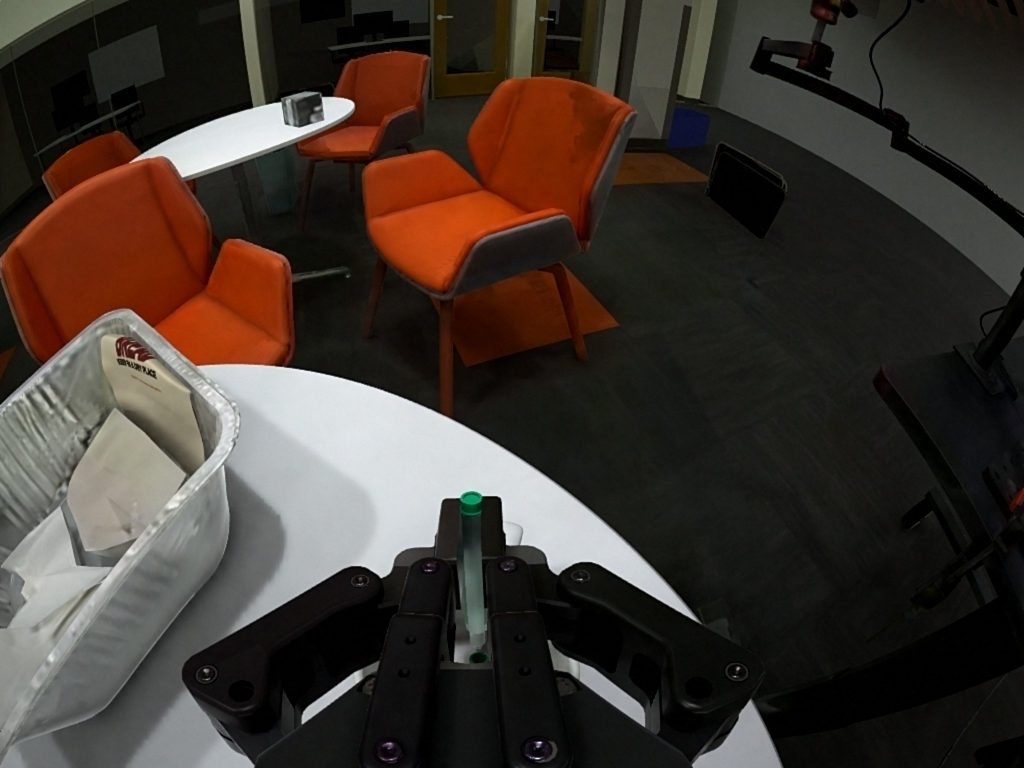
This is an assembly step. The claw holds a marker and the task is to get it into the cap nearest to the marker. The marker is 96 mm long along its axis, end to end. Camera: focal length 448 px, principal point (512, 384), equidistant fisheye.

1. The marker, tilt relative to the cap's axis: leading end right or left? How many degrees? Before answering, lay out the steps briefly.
Leading end at (478, 650)
50 mm back along its center line: (474, 585)
If it were straight, that would be at (474, 573)
The difference has a component of 0.7 px left
At about 2.41 px/mm, that's 0.7 / 2.41 = 0.3 mm
Its back end leans asin(0.3 / 50) = 0° that way
=> 0 degrees
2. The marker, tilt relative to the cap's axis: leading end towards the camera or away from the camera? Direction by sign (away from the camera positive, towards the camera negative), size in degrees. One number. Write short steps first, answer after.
If it were straight, the marker would be seen about 41° from end-on
It's seen about 33° from end-on
Its back end leans 41 - 33 = 8° towards the camera, so its leading end points away from the camera
=> +8
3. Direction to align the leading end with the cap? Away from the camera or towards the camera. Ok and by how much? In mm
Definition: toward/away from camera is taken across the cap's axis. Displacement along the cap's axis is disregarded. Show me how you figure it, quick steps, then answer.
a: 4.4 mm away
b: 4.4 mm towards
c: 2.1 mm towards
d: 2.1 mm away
Leading end at (478, 650), cap at (479, 658)
Gap along the axis ≈ 9.1 mm
Pushed straight in, it lands at (478, 661)
Its miss has a component of 3.1 px towards the camera
Scale that way ≈ 1.45 px/mm
Offset = 3.1 / 1.45 = 2.1 mm
=> d
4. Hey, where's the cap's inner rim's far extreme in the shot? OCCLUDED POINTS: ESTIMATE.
(478, 653)
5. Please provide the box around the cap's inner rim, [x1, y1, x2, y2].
[471, 653, 486, 663]
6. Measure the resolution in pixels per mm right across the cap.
2.0
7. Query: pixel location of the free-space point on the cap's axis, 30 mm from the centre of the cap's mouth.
(477, 618)
